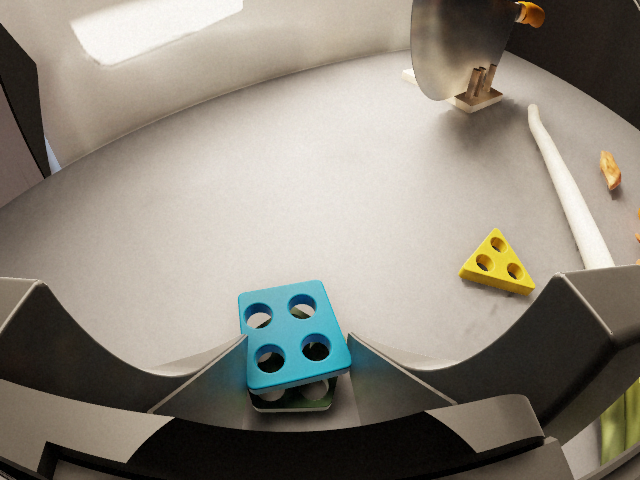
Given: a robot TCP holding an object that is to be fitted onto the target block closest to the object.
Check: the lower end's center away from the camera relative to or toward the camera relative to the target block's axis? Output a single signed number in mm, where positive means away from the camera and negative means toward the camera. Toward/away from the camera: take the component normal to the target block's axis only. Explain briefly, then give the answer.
Lower end at [289, 337], target block at [291, 358]
Gap along the axis ≈ 5.6 mm
Pushed straight on, it lands at [289, 342]
Its miss has a component of 16.3 px away from the camera
Scale that way ≈ 2.07 px/mm
Offset = 16.3 / 2.07 = 7.9 mm
Final answer: 7.9
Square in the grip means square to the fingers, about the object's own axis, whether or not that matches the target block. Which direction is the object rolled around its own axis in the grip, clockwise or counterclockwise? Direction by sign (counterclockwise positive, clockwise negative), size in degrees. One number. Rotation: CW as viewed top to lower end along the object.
13
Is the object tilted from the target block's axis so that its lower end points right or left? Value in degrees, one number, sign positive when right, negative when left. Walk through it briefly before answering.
Lower end at [289, 337]
10 mm back along its center line: [288, 327]
If it were straight, that would be at [288, 328]
The difference has a component of 0.3 px left
At about 2.45 px/mm, that's 0.3 / 2.45 = 0.1 mm
Its top leans asin(0.1 / 10) = 1° that way, so its lower end points right
Final answer: 1
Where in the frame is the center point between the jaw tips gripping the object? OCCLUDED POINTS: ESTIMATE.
[295, 341]
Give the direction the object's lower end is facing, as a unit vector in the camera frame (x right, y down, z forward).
[-0.05, 0.66, 0.75]
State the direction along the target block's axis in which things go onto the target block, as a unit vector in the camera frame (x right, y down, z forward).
[-0.06, 0.65, 0.76]
